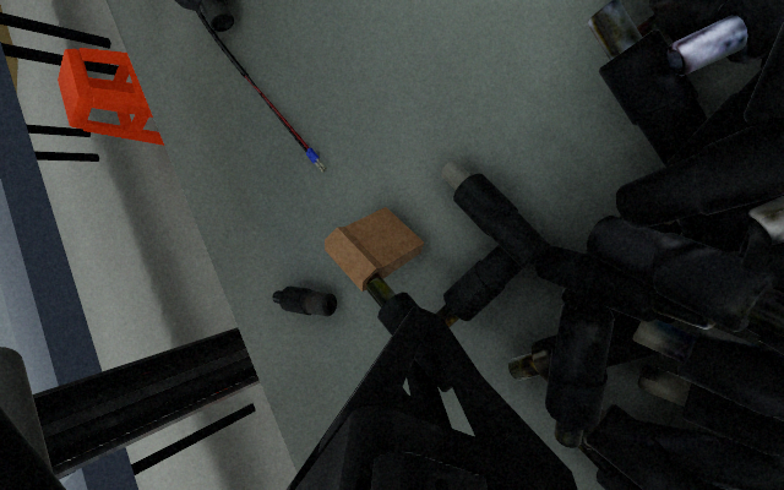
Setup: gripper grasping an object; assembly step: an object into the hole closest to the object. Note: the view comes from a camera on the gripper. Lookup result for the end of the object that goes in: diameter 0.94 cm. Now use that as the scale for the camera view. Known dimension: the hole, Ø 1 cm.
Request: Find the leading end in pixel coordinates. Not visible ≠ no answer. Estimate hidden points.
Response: [373, 283]

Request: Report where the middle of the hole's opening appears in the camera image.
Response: [374, 278]

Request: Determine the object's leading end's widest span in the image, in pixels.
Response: 19 px

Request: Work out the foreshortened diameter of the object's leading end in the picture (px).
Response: 7 px

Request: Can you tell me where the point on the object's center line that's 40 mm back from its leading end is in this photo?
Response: [429, 349]

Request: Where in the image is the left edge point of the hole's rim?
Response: [367, 285]

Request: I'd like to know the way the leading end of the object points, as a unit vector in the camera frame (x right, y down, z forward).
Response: [-0.62, -0.66, 0.42]

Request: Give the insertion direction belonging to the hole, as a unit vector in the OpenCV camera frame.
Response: [-0.65, -0.64, 0.41]

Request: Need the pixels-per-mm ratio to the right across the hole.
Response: 2.1

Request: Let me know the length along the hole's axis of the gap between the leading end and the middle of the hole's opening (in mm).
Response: 2 mm

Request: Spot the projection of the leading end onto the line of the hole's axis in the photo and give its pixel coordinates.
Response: [377, 282]

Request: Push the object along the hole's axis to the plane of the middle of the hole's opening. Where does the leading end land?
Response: [370, 279]

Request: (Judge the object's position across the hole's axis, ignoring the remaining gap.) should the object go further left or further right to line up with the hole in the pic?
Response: further right

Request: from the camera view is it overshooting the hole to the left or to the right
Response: to the left

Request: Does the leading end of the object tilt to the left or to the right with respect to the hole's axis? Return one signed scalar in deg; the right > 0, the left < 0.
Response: 2

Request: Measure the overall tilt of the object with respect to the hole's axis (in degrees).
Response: 2 degrees
